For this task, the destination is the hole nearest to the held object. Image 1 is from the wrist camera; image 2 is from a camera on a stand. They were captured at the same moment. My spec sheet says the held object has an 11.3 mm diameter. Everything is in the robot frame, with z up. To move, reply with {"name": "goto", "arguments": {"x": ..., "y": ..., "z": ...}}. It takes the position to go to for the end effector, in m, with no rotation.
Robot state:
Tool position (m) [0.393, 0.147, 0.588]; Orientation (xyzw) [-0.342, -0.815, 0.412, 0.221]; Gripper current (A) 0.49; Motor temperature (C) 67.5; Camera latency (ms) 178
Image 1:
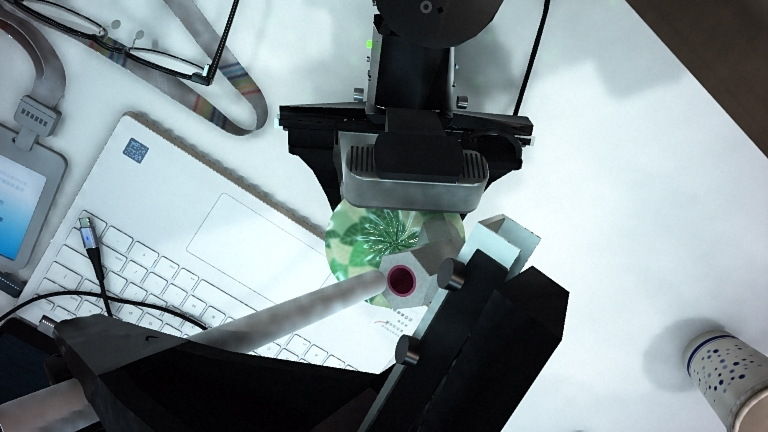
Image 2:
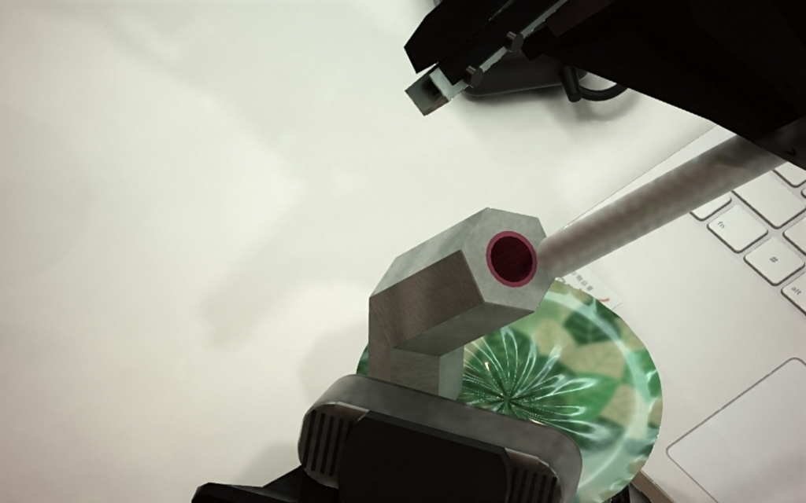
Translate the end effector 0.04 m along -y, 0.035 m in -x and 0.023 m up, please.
{"name": "goto", "arguments": {"x": 0.358, "y": 0.107, "z": 0.611}}
